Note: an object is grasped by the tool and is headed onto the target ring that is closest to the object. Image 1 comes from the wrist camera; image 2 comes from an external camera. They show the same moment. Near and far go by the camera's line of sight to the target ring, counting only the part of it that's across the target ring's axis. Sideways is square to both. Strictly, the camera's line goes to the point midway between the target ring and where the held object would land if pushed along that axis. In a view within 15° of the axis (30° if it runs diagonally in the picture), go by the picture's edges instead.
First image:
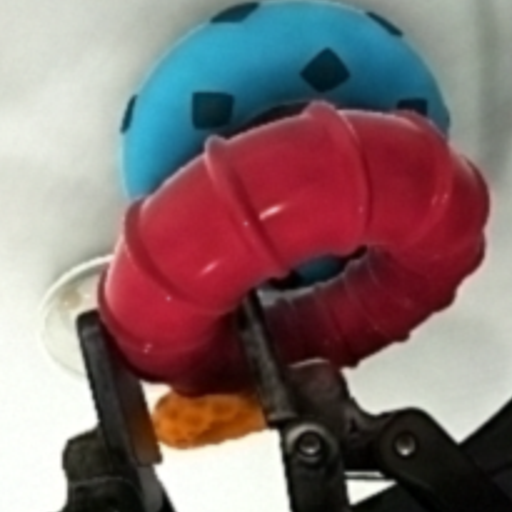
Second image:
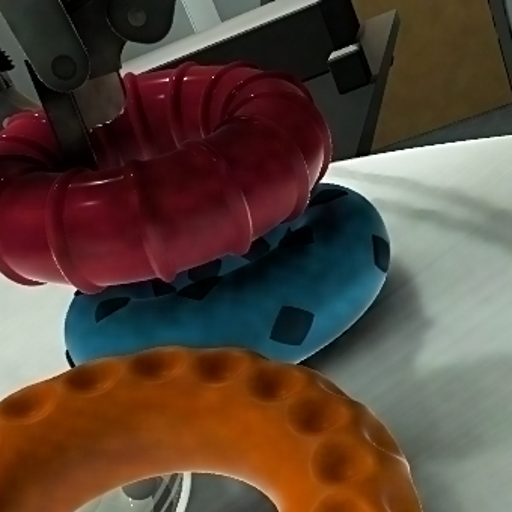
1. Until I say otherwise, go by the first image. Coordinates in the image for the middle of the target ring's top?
(304, 195)
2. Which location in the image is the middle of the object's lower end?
(285, 236)
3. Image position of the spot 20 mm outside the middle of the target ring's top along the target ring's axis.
(324, 247)
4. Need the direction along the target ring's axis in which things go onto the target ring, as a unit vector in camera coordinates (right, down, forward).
[-0.10, -0.75, 0.65]
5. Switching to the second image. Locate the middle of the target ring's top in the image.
(206, 238)
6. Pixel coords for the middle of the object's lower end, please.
(163, 215)
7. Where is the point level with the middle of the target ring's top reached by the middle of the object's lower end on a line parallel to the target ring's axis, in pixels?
(181, 252)
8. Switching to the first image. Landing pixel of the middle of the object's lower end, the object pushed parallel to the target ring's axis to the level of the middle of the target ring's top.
(276, 208)
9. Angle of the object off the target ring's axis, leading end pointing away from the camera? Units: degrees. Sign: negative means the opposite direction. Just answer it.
-11
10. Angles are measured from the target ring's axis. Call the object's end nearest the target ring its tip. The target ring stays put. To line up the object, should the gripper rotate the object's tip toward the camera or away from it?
Rotate the tip 11° away from the camera.
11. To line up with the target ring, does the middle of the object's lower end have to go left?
no
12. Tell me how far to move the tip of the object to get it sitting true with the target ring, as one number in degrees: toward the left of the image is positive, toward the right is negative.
-5°
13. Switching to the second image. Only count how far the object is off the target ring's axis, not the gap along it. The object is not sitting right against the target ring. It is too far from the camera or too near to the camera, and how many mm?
Too near to the camera, by 2.8 mm.
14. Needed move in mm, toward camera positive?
-2.8 mm
